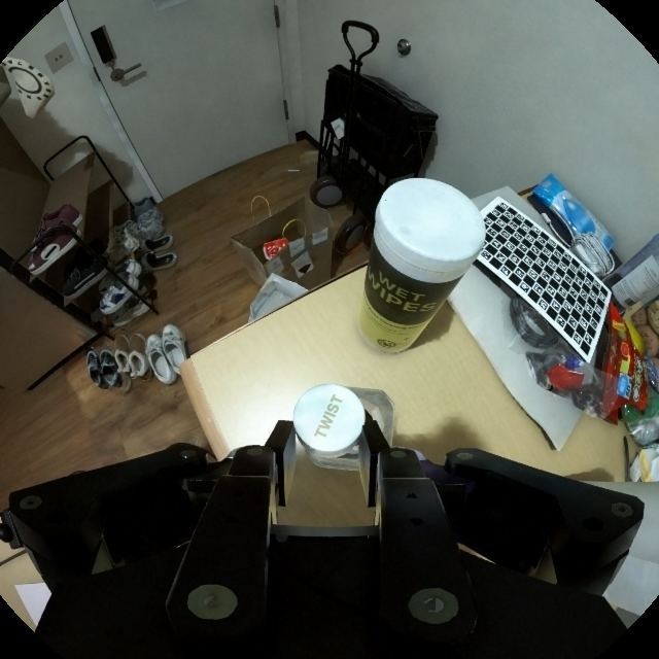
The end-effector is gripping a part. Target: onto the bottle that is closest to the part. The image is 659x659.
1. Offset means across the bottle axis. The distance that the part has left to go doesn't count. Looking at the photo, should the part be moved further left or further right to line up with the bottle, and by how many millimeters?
Further right, 14.1 mm
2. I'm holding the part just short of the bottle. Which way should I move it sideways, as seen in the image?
Right.
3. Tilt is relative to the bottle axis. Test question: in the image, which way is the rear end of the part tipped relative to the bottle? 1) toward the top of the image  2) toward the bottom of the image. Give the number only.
1
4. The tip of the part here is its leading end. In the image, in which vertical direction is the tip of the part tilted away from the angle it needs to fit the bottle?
Down
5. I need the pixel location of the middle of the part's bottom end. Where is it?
(329, 425)
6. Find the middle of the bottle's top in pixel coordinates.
(357, 424)
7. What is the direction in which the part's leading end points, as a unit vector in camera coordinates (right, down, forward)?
[0.02, 0.48, 0.88]
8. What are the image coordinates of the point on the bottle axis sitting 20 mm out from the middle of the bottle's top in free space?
(362, 422)
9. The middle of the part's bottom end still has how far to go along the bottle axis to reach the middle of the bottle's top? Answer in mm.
Can't tell exactly when looking along the axis: probably 0 to 15 mm. A side view would settle it.
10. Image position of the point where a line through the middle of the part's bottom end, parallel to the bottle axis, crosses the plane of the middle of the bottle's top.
(329, 426)
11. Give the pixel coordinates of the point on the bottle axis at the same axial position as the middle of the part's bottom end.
(359, 423)
